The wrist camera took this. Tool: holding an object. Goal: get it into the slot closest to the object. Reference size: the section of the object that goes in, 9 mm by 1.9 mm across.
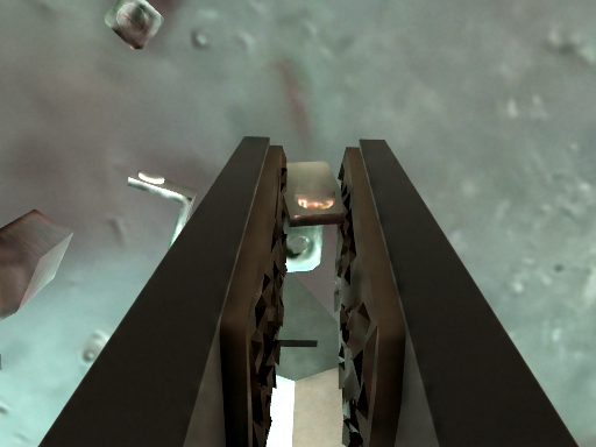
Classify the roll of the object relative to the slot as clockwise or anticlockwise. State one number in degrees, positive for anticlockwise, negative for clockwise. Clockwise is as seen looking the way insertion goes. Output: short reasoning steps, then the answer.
Across its leading end, its midline runs from (271, 270) to (318, 266)
Matched to the slot, that would run from (270, 267) to (318, 268)
So it's rolled about 9° anticlockwise
Answer: 9

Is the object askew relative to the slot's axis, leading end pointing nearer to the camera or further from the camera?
further

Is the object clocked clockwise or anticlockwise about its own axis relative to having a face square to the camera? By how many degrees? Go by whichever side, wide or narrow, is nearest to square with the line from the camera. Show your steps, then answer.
Across its leading end, its midline runs from (271, 270) to (318, 266)
Square to the camera, that would run from (270, 266) to (318, 269)
So it's rolled about 13° anticlockwise
Answer: anticlockwise, 13°

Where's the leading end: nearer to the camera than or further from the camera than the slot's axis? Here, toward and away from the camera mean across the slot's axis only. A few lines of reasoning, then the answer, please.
Leading end at (294, 268), slot at (292, 343)
Gap along the axis ≈ 13.9 mm
Pushed straight in, it lands at (291, 334)
Its miss has a component of 8.9 px further from the camera
Scale that way ≈ 2.64 px/mm
Offset = 8.9 / 2.64 = 3.4 mm
Answer: further

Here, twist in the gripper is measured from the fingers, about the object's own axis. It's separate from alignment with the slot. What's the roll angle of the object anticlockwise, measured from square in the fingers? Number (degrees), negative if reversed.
13

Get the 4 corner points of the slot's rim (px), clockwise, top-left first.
(267, 339), (317, 340), (318, 347), (266, 346)

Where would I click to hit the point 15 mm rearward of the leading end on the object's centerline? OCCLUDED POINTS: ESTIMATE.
(299, 201)

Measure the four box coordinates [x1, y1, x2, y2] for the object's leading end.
[270, 262, 319, 273]

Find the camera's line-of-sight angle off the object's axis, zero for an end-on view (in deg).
49°

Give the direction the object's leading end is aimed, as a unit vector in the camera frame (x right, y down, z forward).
[-0.06, 0.80, 0.59]

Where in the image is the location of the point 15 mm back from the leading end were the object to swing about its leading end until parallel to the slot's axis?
(298, 189)
